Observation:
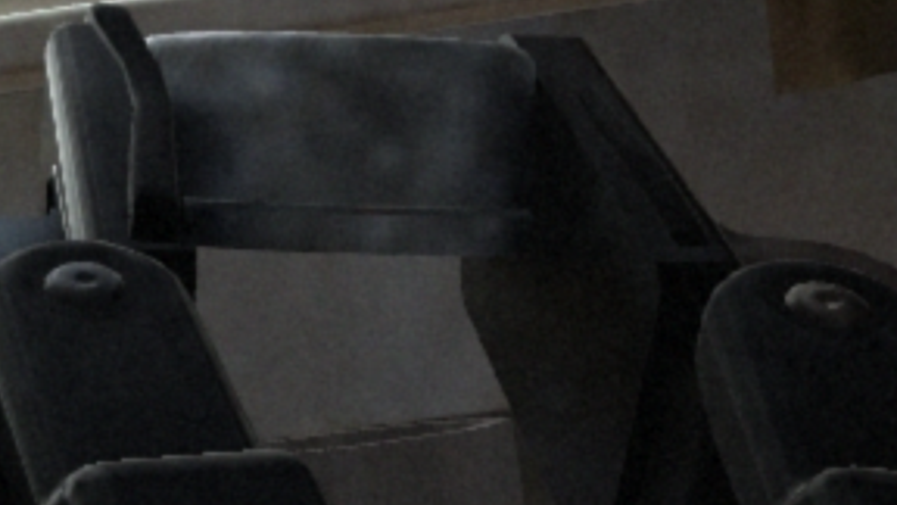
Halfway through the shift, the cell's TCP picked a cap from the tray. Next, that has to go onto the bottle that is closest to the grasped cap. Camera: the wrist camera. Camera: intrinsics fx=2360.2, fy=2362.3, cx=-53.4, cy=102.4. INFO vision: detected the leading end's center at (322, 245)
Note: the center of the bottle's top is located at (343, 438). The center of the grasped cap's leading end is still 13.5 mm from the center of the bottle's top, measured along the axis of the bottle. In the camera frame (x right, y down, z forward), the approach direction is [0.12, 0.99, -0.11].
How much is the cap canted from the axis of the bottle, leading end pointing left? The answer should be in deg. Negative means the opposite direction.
10

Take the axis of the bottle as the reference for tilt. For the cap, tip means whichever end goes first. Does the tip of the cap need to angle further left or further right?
Further right

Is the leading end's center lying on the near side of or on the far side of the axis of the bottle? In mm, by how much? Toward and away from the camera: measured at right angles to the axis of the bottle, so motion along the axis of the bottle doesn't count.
Hard to tell from this view: somewhere between 6.0 mm to the near side and 11.0 mm to the far side. A closer look or another angle would help.

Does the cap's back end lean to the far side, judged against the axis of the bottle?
No

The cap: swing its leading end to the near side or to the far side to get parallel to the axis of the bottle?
Near side
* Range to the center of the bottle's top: 17.0 cm
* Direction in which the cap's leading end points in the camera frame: [-0.03, 1.00, -0.02]
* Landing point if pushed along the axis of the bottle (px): (350, 439)
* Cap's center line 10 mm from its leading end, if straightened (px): (302, 103)
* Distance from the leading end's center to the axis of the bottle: 2.6 mm
